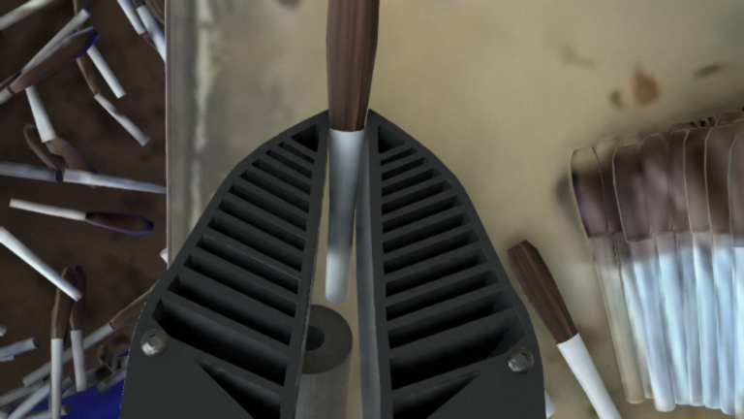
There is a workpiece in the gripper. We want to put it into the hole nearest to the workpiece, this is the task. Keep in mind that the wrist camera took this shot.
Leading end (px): x=337, y=295
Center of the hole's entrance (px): x=309, y=337
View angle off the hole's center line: 37 degrees
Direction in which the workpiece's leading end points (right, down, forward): [-0.06, 0.75, 0.66]
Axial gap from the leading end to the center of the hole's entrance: 3 mm
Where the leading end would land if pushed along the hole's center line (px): x=336, y=303
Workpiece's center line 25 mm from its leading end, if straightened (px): x=342, y=202
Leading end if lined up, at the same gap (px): x=309, y=329

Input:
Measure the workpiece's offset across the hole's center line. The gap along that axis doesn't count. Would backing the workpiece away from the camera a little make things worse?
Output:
Yes

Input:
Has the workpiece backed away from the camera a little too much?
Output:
Yes

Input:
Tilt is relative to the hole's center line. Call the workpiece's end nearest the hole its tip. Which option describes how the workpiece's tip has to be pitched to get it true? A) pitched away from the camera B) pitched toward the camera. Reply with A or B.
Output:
A

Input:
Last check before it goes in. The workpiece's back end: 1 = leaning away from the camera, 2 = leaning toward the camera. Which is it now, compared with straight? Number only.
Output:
1

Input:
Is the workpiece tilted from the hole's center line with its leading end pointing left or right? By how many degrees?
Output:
0 degrees
